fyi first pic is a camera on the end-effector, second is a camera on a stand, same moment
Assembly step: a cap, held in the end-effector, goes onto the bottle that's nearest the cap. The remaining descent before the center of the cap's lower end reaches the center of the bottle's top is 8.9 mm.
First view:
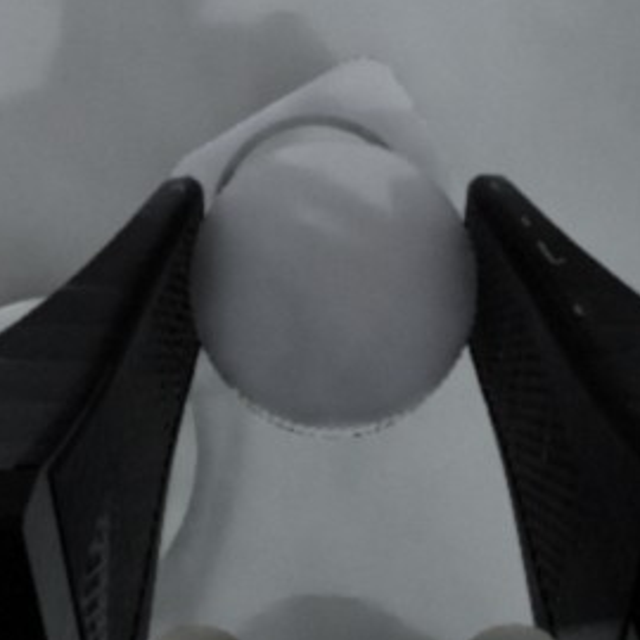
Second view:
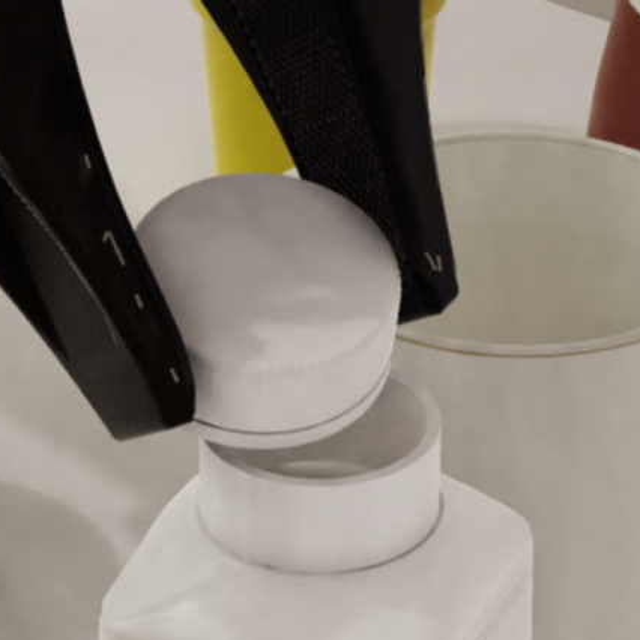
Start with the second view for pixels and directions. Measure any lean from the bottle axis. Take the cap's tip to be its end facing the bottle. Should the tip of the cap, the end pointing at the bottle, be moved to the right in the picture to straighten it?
Yes

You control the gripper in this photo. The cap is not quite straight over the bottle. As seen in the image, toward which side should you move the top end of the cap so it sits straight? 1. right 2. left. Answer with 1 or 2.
2

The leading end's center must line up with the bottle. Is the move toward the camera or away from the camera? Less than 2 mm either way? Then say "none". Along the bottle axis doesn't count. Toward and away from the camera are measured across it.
Toward

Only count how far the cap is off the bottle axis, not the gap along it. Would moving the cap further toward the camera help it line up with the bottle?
Yes

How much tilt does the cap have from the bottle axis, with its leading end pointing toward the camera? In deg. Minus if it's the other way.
-17

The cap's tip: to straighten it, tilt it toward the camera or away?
Toward, by 17°.
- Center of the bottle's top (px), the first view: (313, 218)
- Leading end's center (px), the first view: (331, 294)
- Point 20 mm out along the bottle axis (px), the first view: (299, 218)
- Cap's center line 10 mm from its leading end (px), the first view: (332, 280)
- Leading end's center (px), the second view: (253, 343)
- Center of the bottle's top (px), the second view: (319, 419)
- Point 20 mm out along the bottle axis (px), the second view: (320, 305)
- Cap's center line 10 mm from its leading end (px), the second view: (258, 298)
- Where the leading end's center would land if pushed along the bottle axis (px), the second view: (254, 392)
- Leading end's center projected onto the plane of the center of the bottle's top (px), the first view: (336, 289)

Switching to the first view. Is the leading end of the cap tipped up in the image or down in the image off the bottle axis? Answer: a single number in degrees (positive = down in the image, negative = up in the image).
17

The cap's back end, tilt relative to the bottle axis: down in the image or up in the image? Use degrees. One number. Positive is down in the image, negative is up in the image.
-17
